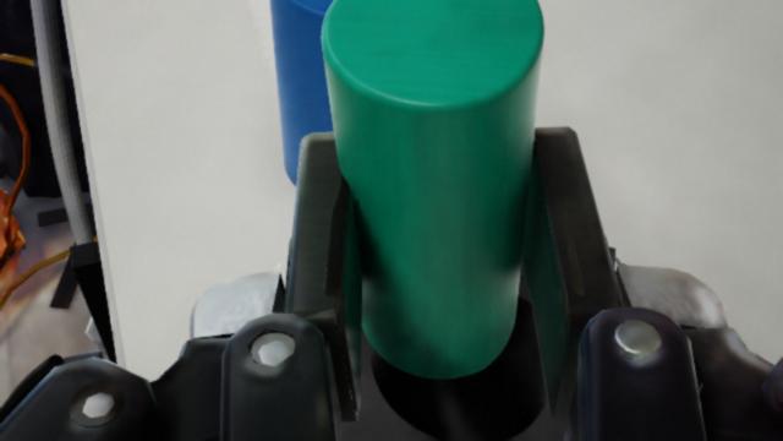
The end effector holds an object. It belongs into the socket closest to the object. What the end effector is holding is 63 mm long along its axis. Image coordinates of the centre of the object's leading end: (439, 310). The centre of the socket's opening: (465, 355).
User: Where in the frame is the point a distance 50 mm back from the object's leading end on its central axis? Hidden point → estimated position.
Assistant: (435, 101)
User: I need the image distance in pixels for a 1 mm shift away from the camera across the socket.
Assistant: 5.0
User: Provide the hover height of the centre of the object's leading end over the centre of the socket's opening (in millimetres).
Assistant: 6.0 mm
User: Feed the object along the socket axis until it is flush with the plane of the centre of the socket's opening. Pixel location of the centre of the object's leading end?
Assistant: (436, 328)
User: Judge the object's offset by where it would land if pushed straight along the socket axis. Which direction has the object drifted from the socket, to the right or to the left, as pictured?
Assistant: It has drifted to the left.
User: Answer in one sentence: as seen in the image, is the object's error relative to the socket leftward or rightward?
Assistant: Its error is leftward.
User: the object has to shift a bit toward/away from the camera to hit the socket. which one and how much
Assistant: toward, 4.6 mm
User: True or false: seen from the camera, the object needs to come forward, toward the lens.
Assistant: True
